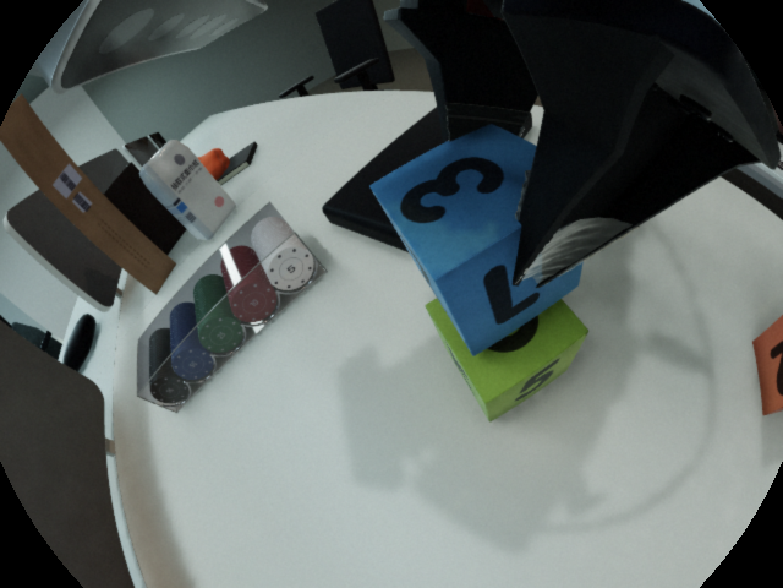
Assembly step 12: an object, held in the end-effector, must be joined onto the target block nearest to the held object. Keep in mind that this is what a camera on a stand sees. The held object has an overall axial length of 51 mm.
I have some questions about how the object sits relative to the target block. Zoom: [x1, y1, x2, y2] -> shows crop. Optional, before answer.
[290, 110, 680, 500]
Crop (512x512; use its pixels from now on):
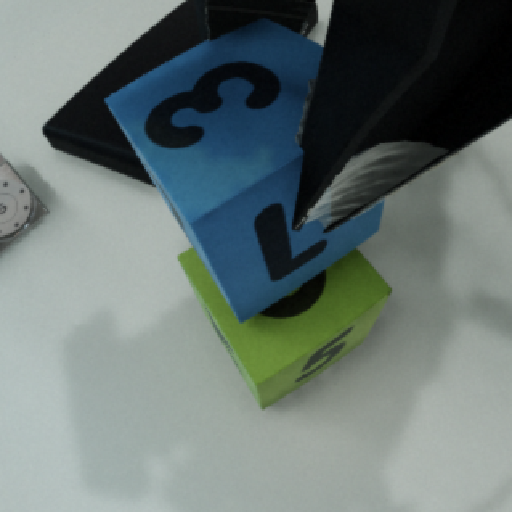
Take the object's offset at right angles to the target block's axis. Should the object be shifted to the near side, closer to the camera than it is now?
Yes
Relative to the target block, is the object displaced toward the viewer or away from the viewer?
Away from the viewer
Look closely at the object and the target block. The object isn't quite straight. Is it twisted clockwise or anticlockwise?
clockwise
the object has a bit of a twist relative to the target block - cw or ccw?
cw
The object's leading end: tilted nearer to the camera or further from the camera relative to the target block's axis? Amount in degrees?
1° further
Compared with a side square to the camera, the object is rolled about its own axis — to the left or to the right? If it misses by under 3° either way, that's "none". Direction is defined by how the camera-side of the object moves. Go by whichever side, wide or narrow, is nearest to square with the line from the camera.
Right
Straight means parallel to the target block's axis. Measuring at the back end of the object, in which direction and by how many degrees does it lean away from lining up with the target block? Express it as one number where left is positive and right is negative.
+4°
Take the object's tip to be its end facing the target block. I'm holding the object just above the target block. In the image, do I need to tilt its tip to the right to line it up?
No
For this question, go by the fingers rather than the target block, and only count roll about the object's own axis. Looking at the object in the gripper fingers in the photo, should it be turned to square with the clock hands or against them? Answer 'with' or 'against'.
with
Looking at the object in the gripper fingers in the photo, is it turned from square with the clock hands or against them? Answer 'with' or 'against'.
against
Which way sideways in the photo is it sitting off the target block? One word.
left
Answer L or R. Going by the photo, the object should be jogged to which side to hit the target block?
R
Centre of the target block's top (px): (281, 272)
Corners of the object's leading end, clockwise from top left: (169, 210), (285, 139), (379, 231), (240, 324)
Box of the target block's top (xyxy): [174, 182, 394, 387]
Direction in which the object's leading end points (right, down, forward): [0.40, 0.51, 0.76]
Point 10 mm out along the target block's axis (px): (281, 255)
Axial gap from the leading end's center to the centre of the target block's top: 6 mm
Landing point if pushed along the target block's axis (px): (269, 230)
